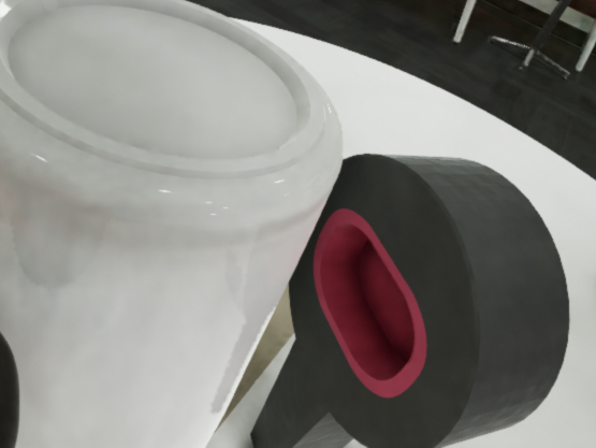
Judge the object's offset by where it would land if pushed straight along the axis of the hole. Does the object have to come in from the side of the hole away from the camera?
No
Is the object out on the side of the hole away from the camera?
No
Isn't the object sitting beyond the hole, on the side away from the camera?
No
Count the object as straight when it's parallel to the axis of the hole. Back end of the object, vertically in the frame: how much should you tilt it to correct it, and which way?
3°, down
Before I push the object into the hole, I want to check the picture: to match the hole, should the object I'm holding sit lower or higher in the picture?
higher
